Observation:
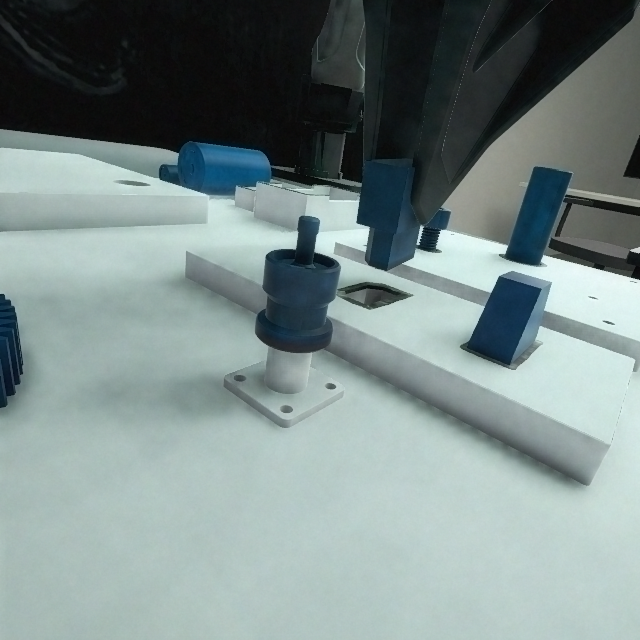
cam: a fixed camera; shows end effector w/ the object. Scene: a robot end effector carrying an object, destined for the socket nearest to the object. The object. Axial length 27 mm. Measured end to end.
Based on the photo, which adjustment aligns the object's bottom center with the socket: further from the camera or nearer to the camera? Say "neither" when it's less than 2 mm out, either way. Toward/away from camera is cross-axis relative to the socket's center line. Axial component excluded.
nearer
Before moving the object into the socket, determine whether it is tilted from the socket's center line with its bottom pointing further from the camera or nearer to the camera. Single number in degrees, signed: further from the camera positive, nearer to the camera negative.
5
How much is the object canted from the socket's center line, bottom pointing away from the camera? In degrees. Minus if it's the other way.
5
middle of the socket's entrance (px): (370, 293)
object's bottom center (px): (387, 259)
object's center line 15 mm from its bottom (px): (396, 207)
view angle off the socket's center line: 72°
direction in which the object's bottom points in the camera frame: [-0.10, 0.88, 0.46]
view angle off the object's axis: 72°
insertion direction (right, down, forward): [-0.15, 0.91, 0.38]
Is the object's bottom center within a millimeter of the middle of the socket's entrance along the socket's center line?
no
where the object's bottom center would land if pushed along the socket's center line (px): (381, 287)
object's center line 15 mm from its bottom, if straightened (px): (398, 207)
